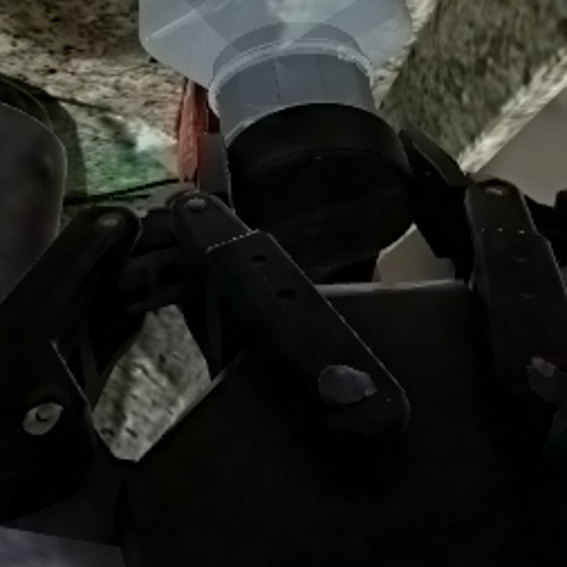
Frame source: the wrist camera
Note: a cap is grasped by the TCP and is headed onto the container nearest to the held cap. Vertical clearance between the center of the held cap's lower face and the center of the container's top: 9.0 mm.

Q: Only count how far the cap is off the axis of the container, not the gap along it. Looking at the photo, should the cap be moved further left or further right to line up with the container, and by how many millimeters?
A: Further left, 2.1 mm
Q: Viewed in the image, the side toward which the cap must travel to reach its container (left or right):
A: Left
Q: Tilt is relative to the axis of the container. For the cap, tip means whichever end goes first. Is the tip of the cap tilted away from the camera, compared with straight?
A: Yes
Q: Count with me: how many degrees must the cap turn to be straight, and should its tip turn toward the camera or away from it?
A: 16 degrees, toward the camera.
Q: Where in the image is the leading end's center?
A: [311, 166]
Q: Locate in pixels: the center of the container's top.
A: [300, 140]
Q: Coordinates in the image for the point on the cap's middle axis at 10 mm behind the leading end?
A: [316, 194]
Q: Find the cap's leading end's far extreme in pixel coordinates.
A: [320, 216]
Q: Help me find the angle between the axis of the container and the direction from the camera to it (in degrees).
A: 65
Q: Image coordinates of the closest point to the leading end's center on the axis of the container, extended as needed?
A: [304, 167]
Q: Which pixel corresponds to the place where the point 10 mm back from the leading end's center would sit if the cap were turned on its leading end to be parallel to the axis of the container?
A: [317, 198]
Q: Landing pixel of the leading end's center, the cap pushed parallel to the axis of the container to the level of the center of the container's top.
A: [306, 139]
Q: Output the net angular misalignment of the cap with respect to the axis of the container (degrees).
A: 16
